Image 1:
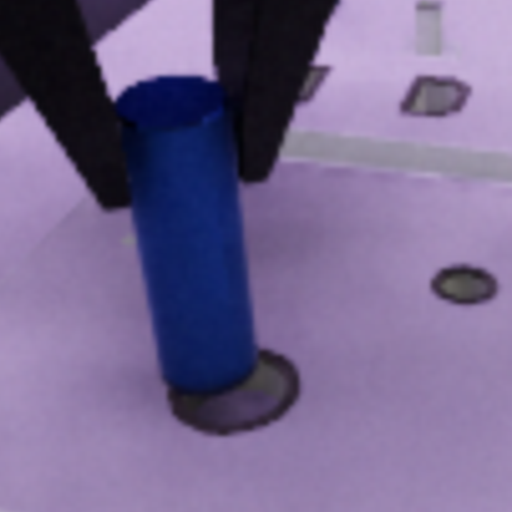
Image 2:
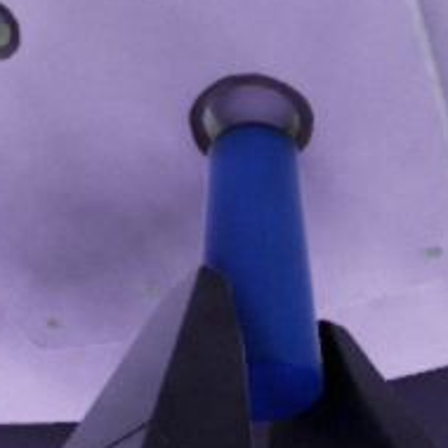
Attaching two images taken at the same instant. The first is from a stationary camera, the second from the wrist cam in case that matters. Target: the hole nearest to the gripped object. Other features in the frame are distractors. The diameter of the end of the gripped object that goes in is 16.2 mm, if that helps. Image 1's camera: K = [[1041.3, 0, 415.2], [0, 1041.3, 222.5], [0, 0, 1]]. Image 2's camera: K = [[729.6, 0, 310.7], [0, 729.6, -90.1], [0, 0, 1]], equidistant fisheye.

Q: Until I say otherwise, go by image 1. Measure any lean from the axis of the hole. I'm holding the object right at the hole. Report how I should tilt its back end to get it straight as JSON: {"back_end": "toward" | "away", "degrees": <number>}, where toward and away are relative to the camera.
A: {"back_end": "away", "degrees": 3}

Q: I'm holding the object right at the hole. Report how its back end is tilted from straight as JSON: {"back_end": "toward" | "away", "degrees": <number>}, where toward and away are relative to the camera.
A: {"back_end": "toward", "degrees": 3}

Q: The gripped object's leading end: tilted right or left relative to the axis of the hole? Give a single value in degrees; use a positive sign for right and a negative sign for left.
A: 1

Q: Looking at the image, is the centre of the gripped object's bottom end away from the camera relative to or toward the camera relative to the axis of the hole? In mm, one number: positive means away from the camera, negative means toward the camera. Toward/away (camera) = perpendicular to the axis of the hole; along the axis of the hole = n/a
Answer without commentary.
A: 3

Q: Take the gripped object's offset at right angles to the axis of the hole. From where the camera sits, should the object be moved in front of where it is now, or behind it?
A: in front

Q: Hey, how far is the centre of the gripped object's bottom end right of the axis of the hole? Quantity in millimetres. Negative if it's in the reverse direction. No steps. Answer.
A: -4

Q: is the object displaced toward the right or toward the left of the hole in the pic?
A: toward the left
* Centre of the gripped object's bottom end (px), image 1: (209, 365)
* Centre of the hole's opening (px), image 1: (234, 388)
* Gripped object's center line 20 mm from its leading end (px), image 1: (195, 269)
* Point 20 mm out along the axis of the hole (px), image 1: (223, 290)
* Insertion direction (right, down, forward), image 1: [0.00, 0.85, 0.53]
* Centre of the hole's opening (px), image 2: (251, 124)
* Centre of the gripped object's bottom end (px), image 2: (253, 155)
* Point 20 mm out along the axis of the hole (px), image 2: (247, 201)
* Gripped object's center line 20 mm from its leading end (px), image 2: (254, 234)
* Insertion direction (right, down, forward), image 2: [-0.03, -0.35, 0.94]
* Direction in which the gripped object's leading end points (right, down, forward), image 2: [-0.08, -0.33, 0.94]
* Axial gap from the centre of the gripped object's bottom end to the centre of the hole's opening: 3 mm
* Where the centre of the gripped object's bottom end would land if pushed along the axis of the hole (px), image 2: (253, 145)
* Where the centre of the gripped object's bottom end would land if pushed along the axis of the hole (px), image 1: (211, 379)

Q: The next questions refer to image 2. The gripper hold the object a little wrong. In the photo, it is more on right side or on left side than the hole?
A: Right side
